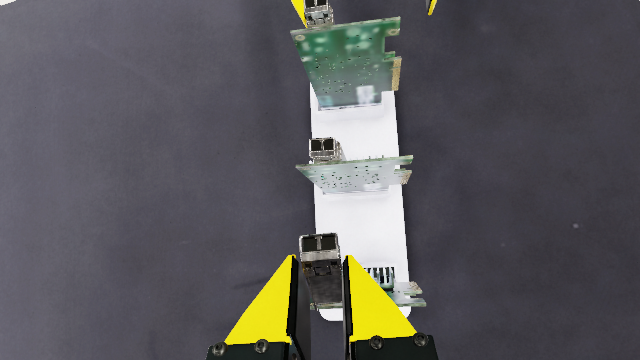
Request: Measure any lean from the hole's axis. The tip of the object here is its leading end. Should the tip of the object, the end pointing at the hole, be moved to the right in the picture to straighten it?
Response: Yes
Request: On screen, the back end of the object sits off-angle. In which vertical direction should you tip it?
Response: Down
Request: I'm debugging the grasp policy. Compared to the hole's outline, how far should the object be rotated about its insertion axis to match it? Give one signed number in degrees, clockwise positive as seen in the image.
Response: 4°
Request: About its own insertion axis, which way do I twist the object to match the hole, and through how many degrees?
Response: Clockwise, through 4 degrees.
